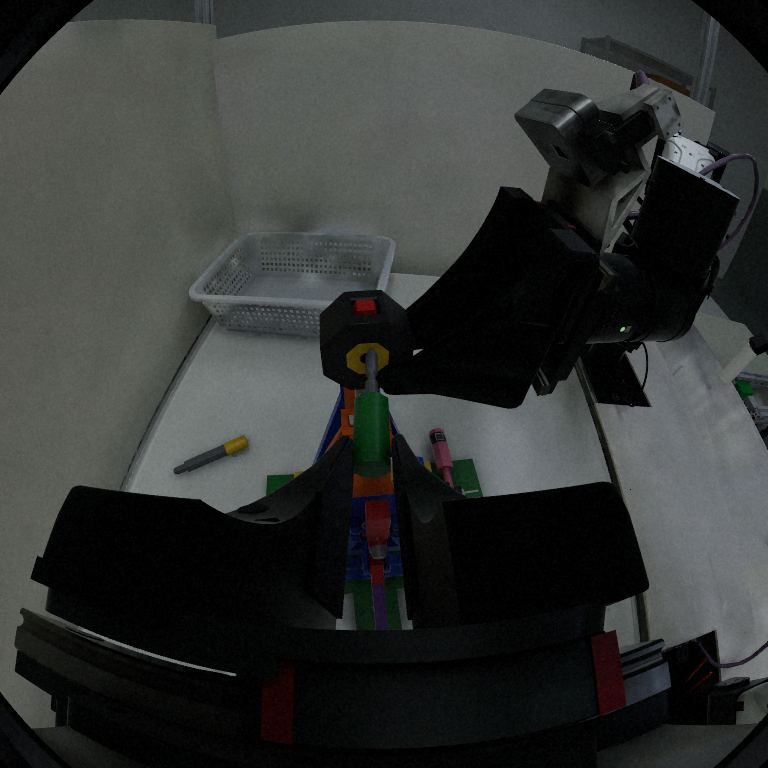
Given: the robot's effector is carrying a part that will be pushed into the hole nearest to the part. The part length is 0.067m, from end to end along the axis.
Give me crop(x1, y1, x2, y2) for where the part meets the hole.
crop(320, 330, 420, 430)
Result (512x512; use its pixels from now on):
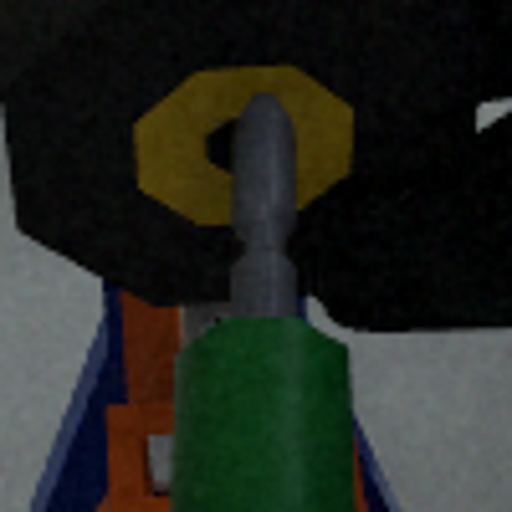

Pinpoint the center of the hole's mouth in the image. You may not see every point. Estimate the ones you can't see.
(244, 147)

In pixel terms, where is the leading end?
(264, 101)

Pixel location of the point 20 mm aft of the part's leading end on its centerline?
(264, 254)

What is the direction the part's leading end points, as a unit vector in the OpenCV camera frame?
[-0.02, -0.76, 0.65]

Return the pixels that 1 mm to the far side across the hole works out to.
7.0

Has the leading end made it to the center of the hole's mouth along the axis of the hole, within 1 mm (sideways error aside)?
Yes

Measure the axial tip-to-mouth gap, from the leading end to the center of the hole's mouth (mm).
0.8

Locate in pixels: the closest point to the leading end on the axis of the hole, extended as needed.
(245, 153)

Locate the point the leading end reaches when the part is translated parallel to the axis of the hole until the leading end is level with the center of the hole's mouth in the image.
(263, 95)

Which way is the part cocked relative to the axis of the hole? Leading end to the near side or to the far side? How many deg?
0.4° to the near side

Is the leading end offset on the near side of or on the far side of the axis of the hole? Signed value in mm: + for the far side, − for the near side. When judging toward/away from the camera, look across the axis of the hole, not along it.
-6.8

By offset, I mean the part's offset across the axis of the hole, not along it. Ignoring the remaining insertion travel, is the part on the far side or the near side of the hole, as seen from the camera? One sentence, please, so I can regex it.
It is on the near side.
